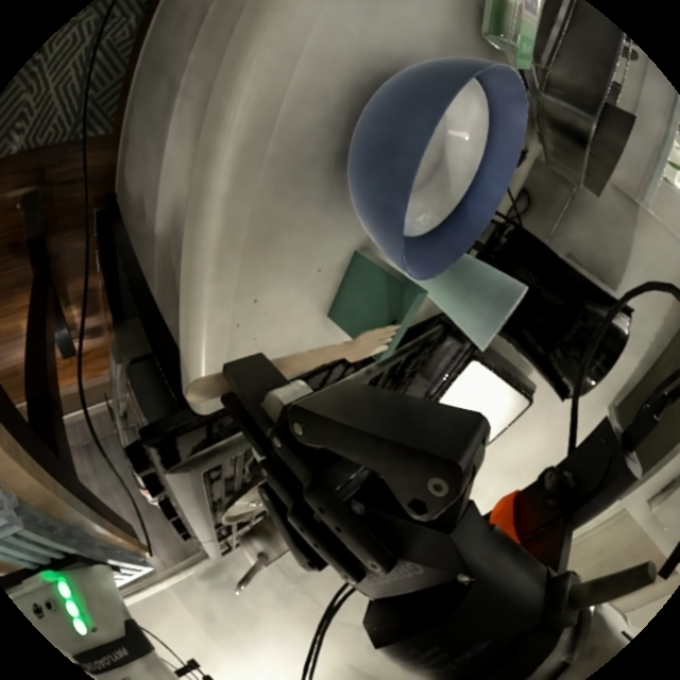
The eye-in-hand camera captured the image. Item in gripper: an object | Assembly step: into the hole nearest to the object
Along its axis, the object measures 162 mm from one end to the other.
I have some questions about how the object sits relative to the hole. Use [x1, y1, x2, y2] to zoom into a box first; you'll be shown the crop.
[260, 260, 420, 420]
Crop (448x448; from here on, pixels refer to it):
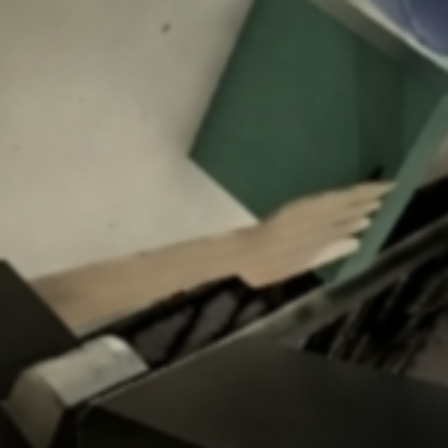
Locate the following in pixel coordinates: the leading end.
(373, 213)
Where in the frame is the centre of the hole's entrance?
(358, 202)
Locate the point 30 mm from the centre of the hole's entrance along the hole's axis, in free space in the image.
(298, 225)
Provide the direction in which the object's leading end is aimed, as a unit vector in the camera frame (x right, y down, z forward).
[0.69, -0.17, 0.70]
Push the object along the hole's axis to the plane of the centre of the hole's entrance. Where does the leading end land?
(376, 212)
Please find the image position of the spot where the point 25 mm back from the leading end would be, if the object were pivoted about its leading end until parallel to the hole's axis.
(325, 233)
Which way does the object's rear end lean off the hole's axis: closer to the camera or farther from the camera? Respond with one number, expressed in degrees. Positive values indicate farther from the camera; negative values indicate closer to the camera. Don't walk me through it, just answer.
+1.8
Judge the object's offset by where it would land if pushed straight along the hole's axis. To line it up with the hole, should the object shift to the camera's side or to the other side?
the other side
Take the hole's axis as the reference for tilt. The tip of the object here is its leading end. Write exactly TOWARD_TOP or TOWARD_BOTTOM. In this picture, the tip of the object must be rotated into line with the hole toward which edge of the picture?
TOWARD_TOP
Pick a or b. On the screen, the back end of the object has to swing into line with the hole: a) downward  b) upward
a
